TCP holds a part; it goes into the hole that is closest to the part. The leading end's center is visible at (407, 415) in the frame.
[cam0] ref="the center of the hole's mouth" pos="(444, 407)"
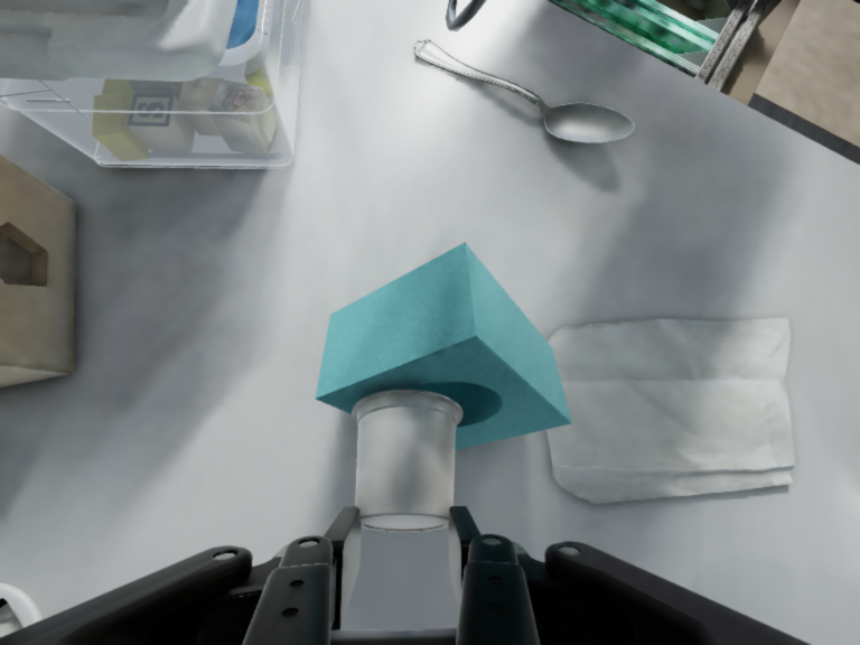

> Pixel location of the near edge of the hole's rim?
(446, 381)
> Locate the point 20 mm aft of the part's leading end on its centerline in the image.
(406, 459)
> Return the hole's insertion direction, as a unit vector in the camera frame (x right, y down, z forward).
[-0.02, -0.80, 0.59]
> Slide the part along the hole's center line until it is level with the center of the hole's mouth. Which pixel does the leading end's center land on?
(407, 406)
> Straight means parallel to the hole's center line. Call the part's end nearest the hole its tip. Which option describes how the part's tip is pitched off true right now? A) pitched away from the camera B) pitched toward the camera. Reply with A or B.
A
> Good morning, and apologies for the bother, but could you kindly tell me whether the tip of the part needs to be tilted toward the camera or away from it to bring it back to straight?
Toward
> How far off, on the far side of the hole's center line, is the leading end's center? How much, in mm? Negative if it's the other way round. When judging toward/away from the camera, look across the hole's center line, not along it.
-2.2
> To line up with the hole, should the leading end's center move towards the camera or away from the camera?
away
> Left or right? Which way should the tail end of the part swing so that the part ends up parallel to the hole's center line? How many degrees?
1° right
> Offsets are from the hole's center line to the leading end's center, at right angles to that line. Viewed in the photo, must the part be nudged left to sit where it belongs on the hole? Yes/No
No
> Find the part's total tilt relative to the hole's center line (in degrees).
2
